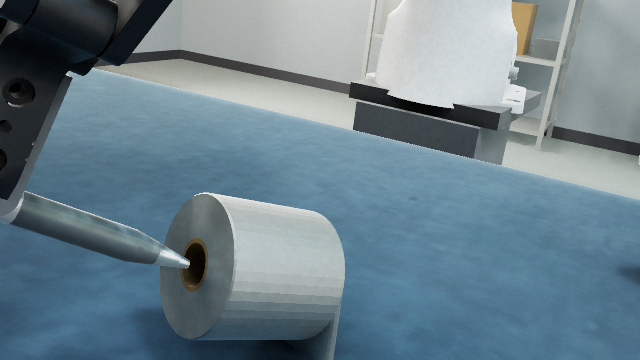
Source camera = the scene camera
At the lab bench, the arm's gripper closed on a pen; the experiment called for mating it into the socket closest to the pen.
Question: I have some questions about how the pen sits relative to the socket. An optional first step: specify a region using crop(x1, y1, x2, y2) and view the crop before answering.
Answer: crop(100, 180, 250, 330)
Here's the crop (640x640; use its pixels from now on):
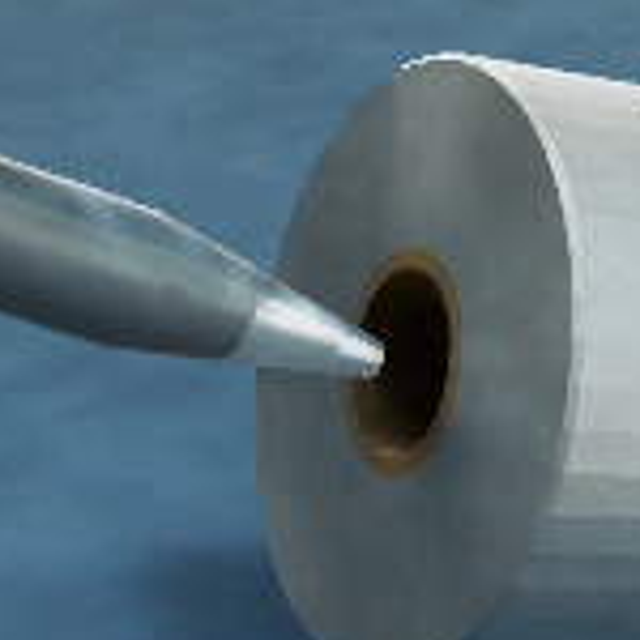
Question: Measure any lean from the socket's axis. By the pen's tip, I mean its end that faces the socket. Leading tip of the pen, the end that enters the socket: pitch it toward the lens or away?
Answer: Toward the lens
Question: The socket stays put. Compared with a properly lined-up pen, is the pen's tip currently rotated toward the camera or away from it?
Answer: The tip is rotated 4° away from the camera.
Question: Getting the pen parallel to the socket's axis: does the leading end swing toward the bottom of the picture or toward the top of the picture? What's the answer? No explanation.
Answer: up
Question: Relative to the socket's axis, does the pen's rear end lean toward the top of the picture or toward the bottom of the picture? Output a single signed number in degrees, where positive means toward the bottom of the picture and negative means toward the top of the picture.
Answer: -11
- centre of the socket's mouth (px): (400, 361)
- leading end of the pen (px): (372, 359)
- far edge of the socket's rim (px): (353, 357)
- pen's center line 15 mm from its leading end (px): (198, 301)
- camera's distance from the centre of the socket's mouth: 19.7 cm
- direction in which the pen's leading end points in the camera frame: [0.67, 0.36, 0.65]
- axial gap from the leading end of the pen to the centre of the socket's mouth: 2.4 mm
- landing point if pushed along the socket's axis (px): (401, 361)
